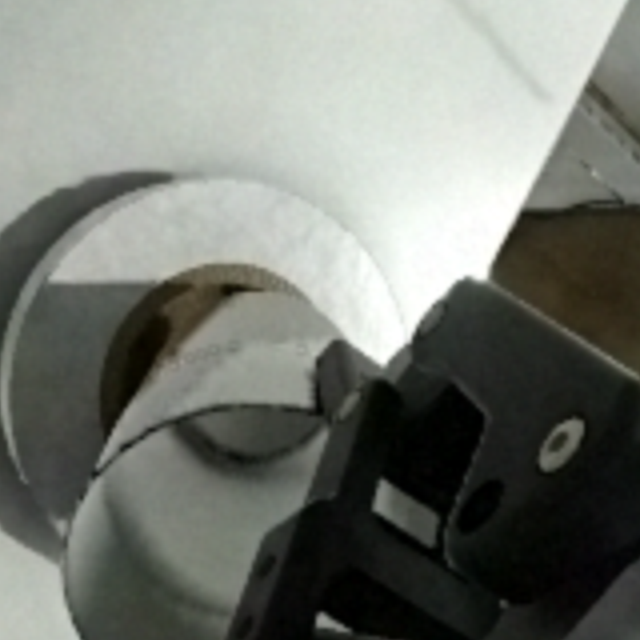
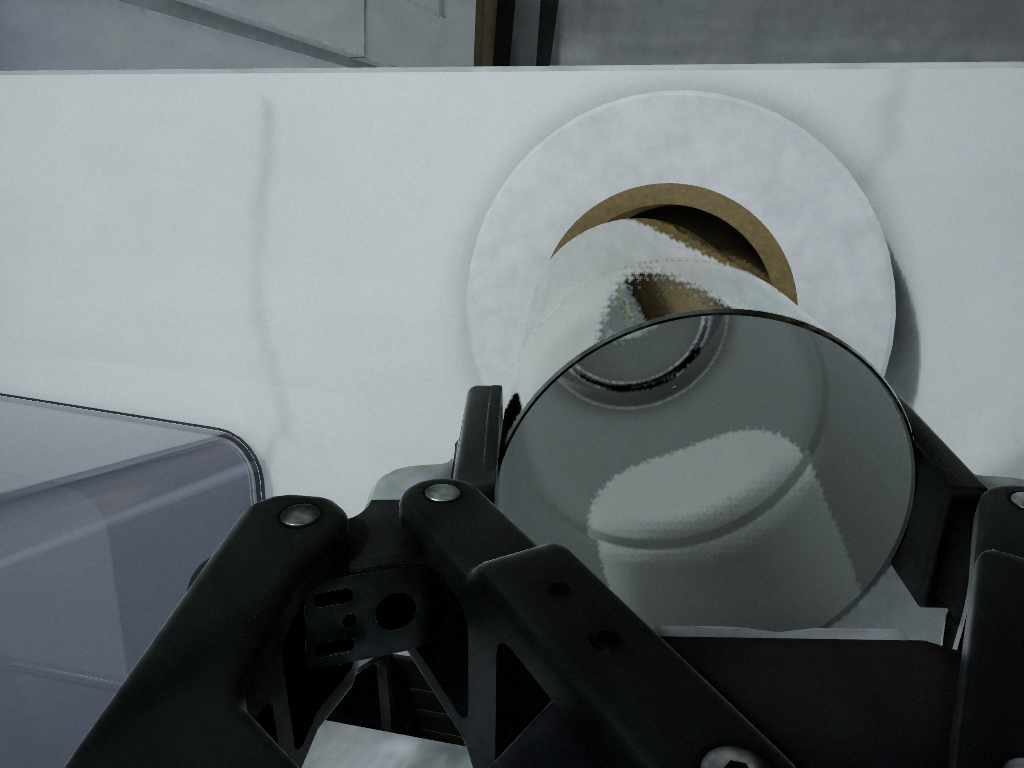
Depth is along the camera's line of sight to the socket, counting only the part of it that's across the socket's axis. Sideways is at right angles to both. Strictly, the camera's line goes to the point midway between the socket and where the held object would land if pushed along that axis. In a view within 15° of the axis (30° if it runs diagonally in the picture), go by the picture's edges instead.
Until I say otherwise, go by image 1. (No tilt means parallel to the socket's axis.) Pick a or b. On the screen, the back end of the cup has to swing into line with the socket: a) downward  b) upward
b
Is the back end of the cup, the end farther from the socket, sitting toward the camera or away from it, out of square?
Toward the camera
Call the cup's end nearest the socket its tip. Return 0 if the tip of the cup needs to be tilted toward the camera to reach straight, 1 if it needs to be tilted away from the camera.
0
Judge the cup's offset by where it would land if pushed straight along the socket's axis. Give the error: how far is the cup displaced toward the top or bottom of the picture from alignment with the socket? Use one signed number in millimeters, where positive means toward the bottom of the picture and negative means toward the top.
-5.8 mm
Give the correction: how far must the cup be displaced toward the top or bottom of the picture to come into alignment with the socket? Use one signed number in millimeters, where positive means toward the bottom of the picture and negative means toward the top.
+5.8 mm
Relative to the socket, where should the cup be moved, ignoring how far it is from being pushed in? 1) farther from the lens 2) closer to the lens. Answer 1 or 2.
2
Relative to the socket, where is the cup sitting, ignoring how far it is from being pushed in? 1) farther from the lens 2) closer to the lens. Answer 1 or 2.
1
